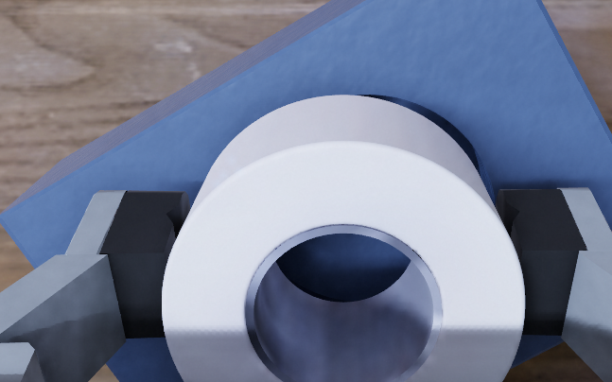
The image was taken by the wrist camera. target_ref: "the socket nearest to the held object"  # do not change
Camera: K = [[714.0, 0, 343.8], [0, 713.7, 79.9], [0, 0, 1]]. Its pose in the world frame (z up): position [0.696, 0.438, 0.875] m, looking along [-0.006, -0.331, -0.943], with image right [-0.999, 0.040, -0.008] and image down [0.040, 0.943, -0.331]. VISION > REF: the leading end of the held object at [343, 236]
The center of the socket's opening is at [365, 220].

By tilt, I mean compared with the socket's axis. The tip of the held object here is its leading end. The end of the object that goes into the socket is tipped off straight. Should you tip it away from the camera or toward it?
away

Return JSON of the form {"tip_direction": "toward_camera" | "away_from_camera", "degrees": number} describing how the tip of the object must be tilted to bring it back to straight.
{"tip_direction": "away_from_camera", "degrees": 2}

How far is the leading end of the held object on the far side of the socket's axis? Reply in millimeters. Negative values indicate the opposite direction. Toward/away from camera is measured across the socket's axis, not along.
-5.9

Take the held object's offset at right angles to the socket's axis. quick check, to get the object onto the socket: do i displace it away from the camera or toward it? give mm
away from the camera, 5.9 mm

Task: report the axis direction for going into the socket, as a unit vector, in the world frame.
[0.00, -0.53, -0.85]

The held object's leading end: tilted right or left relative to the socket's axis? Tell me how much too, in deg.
Right, 1°

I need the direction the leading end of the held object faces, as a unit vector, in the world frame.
[-0.01, -0.56, -0.83]

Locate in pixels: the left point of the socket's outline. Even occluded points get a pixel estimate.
[236, 230]

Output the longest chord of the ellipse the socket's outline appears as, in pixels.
260 px

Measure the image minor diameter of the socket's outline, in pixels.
241 px

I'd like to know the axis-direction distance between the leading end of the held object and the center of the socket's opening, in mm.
19.5 mm

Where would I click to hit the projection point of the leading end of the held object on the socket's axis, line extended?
[370, 265]

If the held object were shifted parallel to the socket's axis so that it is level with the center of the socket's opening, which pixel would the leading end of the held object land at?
[342, 195]
